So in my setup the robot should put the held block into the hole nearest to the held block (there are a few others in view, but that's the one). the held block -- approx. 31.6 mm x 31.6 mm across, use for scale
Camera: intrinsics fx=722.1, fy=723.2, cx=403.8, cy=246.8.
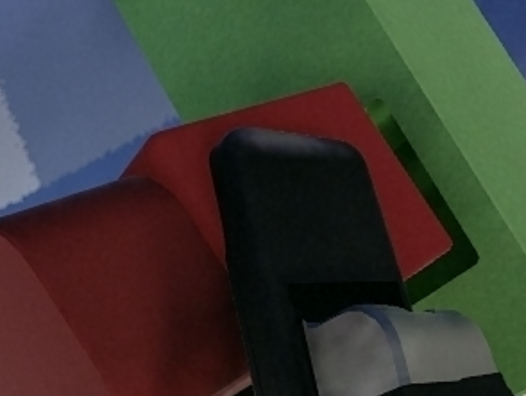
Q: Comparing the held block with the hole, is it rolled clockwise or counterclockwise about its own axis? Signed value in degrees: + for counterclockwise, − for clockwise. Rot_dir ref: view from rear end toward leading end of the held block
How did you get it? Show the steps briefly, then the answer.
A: Across its leading end, its midline runs from (291, 132) to (394, 286)
Matched to the hole, that would run from (290, 133) to (395, 285)
So it's rolled about 1° clockwise
=> -1
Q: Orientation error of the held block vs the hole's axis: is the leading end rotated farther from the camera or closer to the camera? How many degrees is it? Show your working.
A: If it were straight, the held block would be seen about 34° from end-on
It's seen about 43° from end-on
Its rear end leans 43 - 34 = 9° farther from the camera, so its leading end points closer to the camera
=> Closer, 9 degrees
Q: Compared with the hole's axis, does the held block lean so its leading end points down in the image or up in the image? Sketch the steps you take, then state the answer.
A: Leading end at (342, 208)
50 mm back along its center line: (81, 337)
If it were straight, that would be at (92, 258)
The difference has a component of 76.0 px down in the image
At about 8.77 px/mm, that's 76.0 / 8.77 = 8.7 mm
Its rear end leans asin(8.7 / 50) = 10° that way, so its leading end points up in the image
=> Up
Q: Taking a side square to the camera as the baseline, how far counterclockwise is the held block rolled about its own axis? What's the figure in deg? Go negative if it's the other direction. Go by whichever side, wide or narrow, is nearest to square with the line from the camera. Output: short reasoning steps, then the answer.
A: Across its leading end, its midline runs from (291, 132) to (394, 286)
Square to the camera, that would run from (301, 124) to (383, 291)
So it's rolled about 10° counterclockwise
=> 10
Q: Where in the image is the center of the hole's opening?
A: (362, 227)
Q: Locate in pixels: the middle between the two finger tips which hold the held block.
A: (230, 207)
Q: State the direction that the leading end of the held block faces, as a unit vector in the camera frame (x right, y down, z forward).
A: [0.55, -0.34, 0.76]
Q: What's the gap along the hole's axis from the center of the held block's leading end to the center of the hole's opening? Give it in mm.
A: 5.5 mm
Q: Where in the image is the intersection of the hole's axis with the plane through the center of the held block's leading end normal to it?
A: (345, 231)
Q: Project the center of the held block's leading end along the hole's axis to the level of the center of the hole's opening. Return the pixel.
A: (360, 205)
